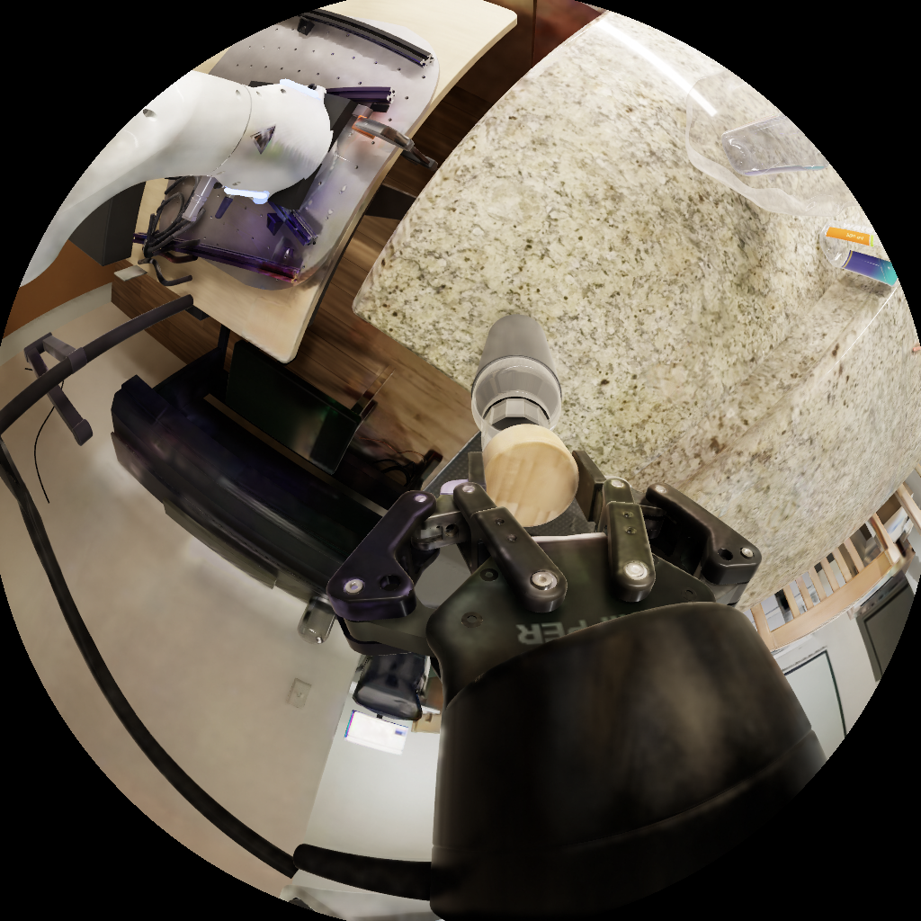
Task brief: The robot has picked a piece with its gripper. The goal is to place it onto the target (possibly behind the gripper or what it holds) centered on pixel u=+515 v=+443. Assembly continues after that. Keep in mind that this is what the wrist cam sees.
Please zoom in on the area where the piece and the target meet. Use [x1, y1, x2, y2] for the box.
[450, 330, 610, 490]
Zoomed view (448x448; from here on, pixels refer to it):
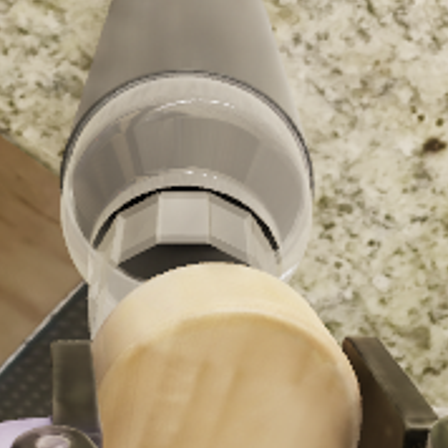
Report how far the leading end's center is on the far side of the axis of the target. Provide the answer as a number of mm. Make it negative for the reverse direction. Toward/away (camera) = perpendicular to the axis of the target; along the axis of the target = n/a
-2
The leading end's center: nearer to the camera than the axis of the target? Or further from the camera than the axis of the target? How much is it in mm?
Nearer, 2 mm
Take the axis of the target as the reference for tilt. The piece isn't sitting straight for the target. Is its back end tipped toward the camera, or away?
Toward
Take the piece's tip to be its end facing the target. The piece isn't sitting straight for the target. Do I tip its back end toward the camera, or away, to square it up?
Away
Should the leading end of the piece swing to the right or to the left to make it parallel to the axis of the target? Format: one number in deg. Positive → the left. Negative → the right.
-8.9
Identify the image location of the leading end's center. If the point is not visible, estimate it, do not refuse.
(208, 382)
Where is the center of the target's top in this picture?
(184, 318)
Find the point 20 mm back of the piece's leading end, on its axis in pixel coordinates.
(226, 430)
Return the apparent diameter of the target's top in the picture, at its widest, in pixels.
192 px
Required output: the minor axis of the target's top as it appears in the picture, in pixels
160 px
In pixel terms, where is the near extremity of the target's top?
(183, 231)
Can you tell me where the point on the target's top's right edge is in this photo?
(281, 319)
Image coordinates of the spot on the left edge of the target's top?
(86, 317)
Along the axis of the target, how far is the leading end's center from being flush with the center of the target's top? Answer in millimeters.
26 mm
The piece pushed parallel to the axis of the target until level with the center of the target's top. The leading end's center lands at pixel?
(208, 310)
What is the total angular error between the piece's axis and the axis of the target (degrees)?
15.2 degrees
